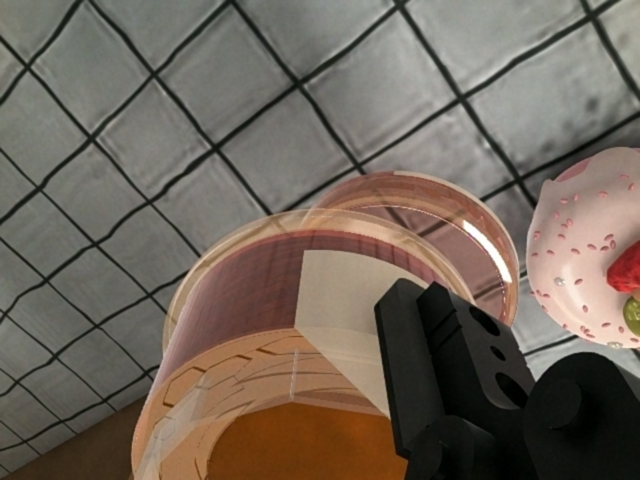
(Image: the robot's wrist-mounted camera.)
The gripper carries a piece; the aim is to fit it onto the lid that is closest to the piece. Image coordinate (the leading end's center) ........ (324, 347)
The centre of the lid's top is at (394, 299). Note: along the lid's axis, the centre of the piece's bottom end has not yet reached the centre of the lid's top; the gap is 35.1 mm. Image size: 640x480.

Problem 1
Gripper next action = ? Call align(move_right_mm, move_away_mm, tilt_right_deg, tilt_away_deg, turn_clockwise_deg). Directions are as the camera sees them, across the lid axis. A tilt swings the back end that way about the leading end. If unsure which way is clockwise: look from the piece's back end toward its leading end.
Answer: align(15.0, 4.5, -11, 9, 0)
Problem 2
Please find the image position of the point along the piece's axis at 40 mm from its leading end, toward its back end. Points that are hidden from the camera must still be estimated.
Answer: (317, 461)
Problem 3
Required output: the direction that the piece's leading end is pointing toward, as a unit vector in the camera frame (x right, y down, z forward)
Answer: [0.04, -0.45, 0.89]
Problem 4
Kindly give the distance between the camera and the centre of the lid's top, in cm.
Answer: 19.5 cm
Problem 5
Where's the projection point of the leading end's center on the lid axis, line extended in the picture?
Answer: (372, 376)
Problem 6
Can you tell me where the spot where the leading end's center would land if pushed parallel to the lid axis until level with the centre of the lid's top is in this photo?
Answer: (353, 273)
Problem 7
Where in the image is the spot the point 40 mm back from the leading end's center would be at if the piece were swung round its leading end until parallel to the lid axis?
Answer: (275, 469)
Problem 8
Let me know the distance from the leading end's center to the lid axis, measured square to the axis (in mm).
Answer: 16 mm
